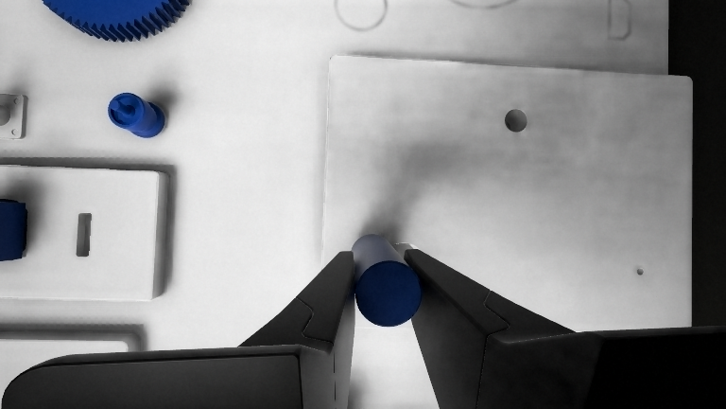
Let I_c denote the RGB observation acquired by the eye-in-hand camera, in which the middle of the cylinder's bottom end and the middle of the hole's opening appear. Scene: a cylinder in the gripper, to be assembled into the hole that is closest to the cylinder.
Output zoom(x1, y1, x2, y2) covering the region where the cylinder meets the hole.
zoom(270, 150, 460, 340)
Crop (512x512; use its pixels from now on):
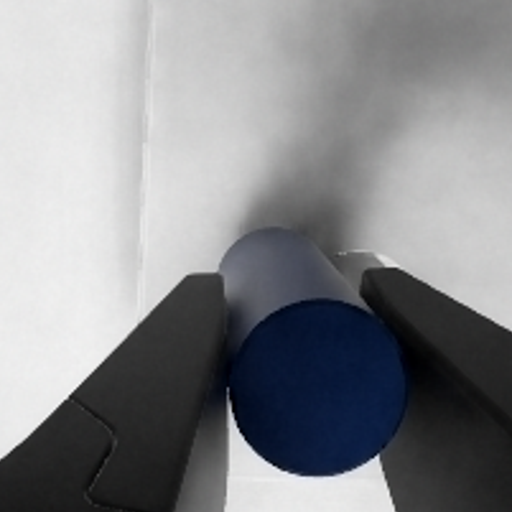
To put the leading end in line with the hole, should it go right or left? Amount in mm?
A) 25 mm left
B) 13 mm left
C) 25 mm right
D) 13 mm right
D
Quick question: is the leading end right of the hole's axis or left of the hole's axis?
left
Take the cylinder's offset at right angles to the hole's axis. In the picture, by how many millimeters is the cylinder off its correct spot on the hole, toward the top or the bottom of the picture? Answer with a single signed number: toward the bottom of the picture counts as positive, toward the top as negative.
-4 mm
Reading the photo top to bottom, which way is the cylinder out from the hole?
Toward the top
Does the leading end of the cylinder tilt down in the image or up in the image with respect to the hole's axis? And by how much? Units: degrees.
up, 5°
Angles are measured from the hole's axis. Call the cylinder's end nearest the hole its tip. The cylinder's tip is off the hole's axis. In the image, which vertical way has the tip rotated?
Up
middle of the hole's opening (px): (358, 310)
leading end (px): (273, 284)
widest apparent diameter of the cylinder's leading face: 116 px
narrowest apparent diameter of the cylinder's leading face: 113 px
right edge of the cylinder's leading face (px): (330, 283)
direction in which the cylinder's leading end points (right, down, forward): [-0.06, -0.05, 1.00]
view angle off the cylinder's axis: 12°
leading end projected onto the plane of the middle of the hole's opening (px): (271, 282)
